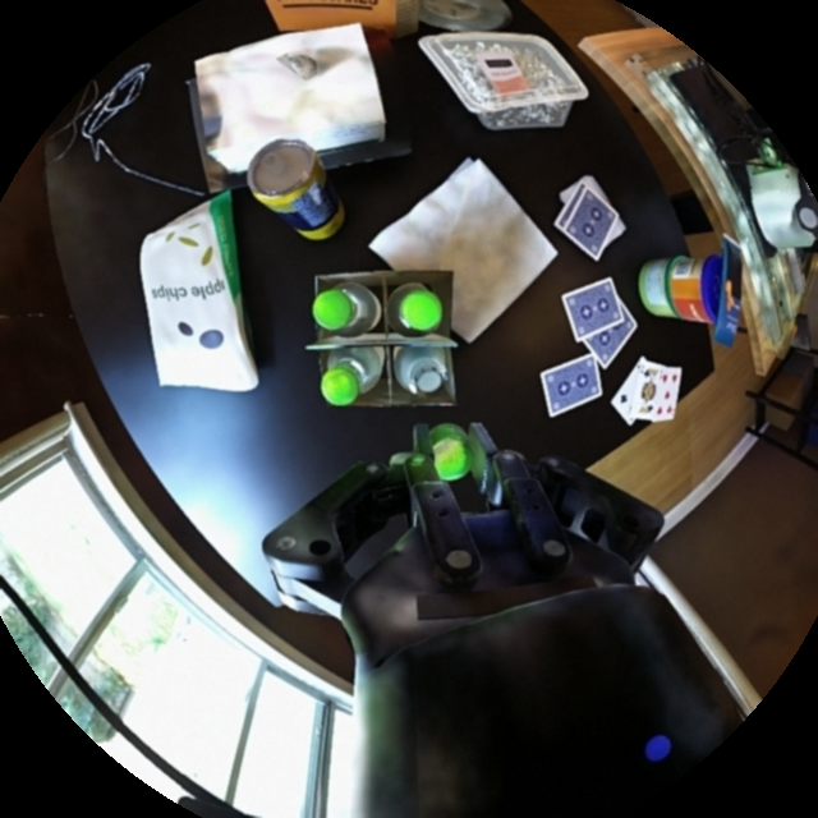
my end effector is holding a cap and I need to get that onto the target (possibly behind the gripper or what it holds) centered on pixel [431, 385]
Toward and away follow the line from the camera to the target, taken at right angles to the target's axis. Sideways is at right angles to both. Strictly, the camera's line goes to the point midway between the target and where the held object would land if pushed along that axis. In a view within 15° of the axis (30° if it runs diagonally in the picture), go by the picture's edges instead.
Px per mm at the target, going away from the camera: 1.5
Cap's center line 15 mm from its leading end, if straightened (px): [450, 456]
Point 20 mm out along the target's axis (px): [435, 392]
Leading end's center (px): [445, 444]

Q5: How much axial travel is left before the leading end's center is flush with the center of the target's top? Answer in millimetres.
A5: Can't tell exactly from nearly end-on: roughly 32 to 53 mm. A look from the side would help.
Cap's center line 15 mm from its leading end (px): [450, 457]
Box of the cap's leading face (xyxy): [422, 423, 468, 464]
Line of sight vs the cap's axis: 29°

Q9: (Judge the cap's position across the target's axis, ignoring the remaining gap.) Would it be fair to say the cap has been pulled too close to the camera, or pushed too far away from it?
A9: pushed

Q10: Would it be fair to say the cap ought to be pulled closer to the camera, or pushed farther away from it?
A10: pulled
